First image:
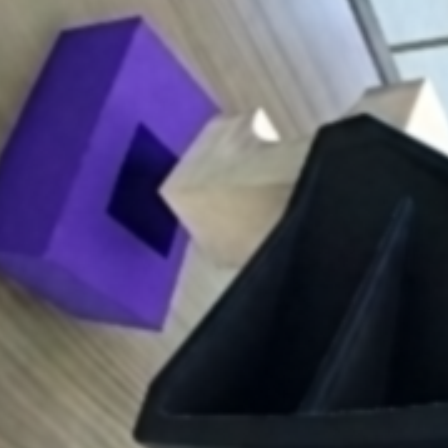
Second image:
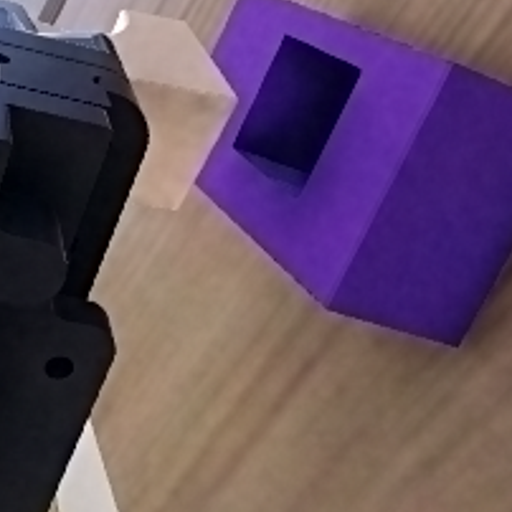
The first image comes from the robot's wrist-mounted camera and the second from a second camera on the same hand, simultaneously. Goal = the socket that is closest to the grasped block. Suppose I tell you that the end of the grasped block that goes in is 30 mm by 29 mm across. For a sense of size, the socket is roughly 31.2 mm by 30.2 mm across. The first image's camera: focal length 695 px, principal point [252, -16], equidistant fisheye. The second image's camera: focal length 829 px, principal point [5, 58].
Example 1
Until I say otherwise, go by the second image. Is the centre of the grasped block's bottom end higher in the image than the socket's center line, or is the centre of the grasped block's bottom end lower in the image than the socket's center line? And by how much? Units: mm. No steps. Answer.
8 mm lower
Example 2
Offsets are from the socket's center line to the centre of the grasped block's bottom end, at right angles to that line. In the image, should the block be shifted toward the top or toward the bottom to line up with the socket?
Toward the top
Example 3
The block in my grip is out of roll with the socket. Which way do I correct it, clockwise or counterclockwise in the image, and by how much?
Counterclockwise, by 17°.
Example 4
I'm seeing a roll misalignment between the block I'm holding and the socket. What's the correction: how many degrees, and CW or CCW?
17° CCW
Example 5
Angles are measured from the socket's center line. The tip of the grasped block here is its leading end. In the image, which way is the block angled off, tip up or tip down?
Tip up
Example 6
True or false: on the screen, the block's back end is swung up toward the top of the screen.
False
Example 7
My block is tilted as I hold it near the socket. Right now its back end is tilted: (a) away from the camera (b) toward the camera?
b
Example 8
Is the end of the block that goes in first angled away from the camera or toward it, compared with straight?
away
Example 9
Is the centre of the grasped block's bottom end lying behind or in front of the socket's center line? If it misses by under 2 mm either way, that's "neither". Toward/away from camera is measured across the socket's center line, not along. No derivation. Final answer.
In front
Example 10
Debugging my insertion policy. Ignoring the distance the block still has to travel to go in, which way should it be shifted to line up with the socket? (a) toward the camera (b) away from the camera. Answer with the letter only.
b
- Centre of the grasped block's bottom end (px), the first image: [213, 192]
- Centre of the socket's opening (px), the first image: [153, 191]
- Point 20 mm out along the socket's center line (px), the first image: [210, 191]
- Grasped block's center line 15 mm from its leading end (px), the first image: [259, 191]
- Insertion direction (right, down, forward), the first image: [-0.86, 0.17, 0.48]
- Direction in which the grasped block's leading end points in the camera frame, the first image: [-0.78, 0.21, 0.59]
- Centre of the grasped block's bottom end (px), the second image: [185, 114]
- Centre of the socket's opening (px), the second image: [290, 112]
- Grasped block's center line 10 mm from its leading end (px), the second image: [144, 107]
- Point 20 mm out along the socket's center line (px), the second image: [218, 85]
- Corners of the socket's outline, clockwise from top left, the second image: [285, 33], [363, 68], [297, 200], [230, 148]
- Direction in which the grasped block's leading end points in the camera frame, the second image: [0.93, 0.17, 0.33]
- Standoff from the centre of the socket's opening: 27 mm
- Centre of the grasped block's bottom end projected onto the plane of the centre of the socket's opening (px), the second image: [287, 150]
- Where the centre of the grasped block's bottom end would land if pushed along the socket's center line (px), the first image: [132, 192]
